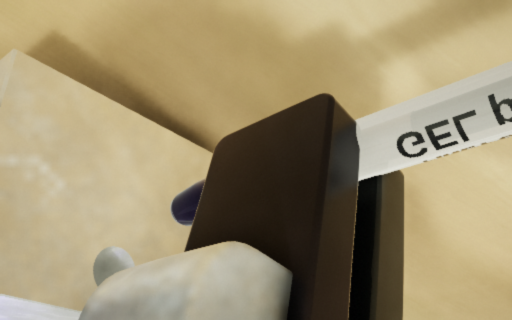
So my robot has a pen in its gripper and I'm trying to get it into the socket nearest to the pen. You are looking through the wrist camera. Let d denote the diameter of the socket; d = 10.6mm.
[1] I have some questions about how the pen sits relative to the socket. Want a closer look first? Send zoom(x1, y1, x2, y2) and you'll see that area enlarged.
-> zoom(0, 70, 250, 320)
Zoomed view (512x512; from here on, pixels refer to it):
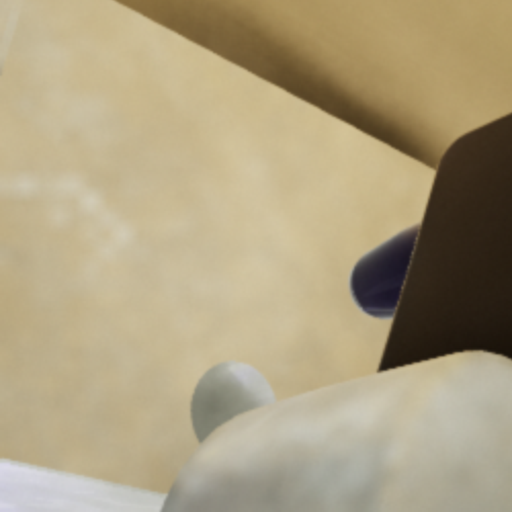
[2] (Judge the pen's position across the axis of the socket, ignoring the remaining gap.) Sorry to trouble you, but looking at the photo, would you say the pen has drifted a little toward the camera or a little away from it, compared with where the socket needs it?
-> toward
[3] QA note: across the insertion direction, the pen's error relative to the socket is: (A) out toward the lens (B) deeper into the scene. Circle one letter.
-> A
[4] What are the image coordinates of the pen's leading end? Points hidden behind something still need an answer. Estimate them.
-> (366, 289)
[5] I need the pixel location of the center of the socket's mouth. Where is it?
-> (235, 412)
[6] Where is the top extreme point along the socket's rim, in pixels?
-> (221, 362)
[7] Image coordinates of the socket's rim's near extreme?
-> (192, 427)
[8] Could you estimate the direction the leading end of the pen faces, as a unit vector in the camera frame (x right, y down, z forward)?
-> [-0.76, 0.28, 0.59]
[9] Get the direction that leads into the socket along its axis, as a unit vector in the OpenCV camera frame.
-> [-0.75, 0.29, 0.60]
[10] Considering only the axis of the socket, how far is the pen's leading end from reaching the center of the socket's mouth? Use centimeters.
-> 2.73 cm
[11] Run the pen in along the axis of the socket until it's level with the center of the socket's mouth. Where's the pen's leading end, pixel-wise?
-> (187, 352)
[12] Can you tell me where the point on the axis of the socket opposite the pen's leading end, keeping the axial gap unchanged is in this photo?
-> (418, 361)
